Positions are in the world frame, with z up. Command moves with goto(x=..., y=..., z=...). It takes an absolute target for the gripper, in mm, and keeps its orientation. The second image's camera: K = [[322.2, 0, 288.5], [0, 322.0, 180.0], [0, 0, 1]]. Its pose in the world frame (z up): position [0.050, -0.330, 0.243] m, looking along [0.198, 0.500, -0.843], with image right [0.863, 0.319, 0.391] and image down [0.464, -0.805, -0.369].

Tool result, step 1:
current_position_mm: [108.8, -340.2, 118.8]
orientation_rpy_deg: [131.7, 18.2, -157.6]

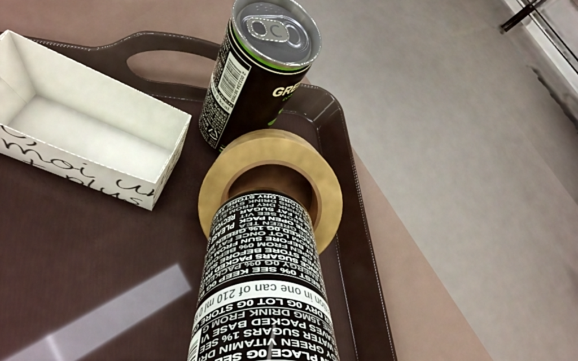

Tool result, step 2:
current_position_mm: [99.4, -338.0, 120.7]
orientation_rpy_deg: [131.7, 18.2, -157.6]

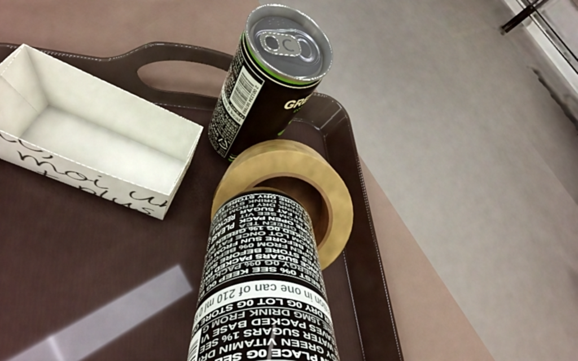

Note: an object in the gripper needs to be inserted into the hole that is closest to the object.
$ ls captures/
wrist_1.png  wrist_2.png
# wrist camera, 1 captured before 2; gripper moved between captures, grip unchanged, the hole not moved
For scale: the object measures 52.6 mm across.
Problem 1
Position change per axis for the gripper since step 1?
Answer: [-9.4, 2.2, 1.9]

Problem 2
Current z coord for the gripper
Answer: 120.7 mm
